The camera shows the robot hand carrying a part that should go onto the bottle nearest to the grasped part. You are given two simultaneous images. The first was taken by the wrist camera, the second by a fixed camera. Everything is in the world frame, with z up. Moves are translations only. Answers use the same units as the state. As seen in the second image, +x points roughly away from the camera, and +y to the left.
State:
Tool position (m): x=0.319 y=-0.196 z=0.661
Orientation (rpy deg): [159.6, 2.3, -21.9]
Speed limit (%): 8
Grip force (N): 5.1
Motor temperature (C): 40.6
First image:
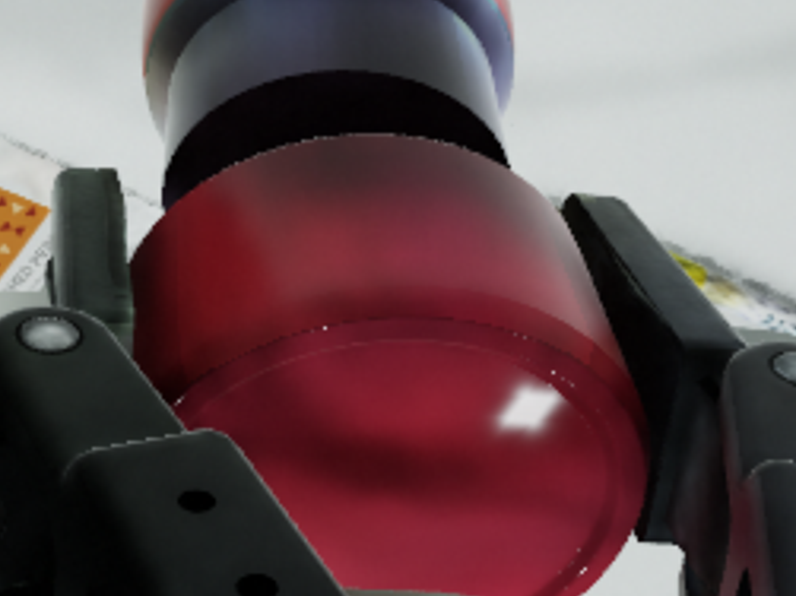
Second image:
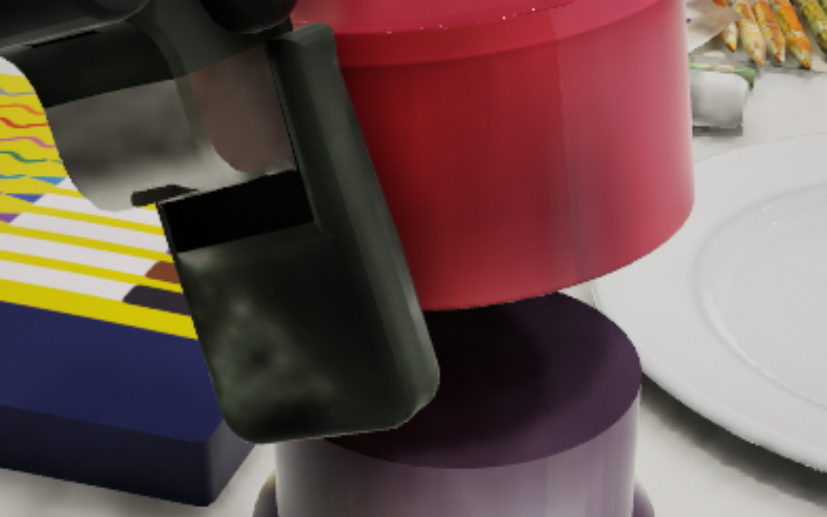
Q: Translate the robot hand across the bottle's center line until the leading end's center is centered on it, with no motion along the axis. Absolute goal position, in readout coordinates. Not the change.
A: x=0.319 y=-0.196 z=0.661
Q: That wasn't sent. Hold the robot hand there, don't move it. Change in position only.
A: x=0.000 y=0.000 z=0.000
